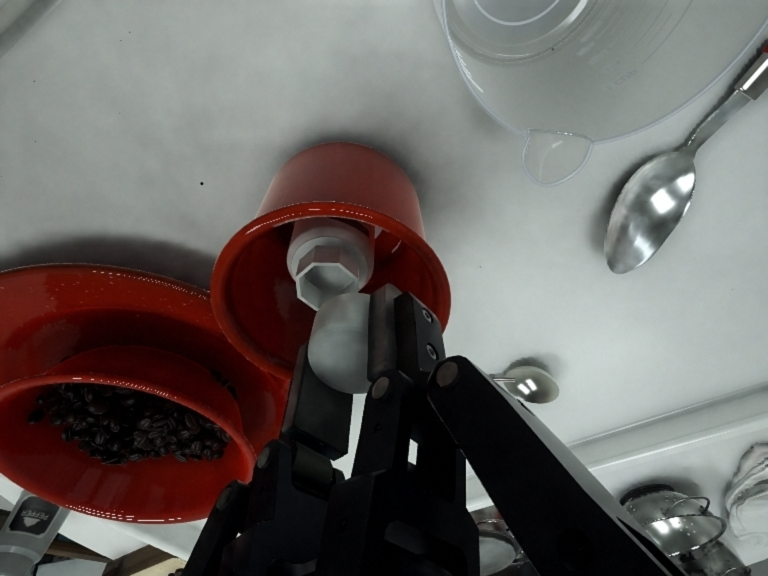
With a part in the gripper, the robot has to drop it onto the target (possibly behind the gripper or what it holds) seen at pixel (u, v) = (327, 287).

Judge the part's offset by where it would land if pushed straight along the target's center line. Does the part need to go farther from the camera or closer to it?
Farther from the camera, by 5 mm.
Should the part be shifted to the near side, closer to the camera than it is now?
No
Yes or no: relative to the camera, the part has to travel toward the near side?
No
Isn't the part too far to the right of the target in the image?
Yes
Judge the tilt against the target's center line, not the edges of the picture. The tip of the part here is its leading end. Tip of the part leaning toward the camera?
No
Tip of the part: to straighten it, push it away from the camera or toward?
Toward
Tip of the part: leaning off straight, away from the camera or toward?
Away
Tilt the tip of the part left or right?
Left
